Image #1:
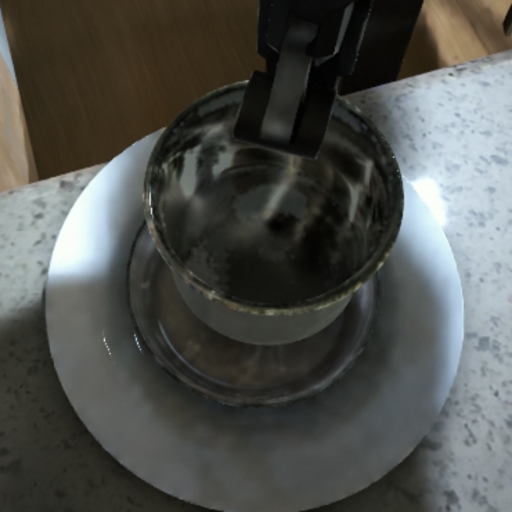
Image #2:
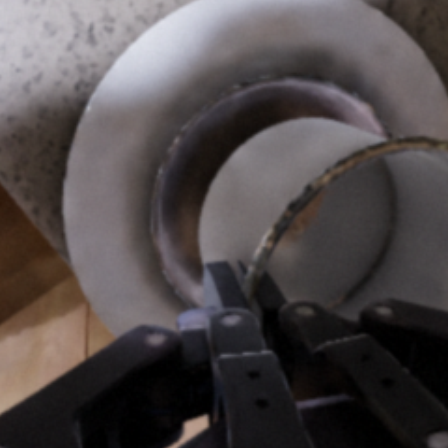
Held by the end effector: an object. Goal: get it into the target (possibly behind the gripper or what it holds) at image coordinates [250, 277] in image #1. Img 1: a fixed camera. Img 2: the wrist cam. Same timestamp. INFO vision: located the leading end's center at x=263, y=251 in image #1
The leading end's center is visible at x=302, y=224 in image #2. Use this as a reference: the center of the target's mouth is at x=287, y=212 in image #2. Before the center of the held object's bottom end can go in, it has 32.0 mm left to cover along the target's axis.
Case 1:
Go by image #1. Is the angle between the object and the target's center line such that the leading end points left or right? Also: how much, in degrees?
0°
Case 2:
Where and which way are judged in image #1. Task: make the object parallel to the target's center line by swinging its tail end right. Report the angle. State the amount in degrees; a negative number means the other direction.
0
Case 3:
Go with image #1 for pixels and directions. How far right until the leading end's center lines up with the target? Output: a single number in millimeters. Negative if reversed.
-5.3
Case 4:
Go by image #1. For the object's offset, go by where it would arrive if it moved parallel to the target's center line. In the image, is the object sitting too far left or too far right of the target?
Right
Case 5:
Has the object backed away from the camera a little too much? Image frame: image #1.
Yes
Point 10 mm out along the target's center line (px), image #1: x=251, y=271
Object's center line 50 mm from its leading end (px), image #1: x=267, y=214
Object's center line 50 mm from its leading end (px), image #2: x=355, y=269
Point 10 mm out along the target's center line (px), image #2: x=294, y=218
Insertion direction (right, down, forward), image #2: [-0.06, -0.18, 0.98]
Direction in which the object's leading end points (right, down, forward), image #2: [-0.07, -0.18, 0.98]
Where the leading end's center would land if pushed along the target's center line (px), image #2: x=279, y=204
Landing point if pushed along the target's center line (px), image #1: x=261, y=272
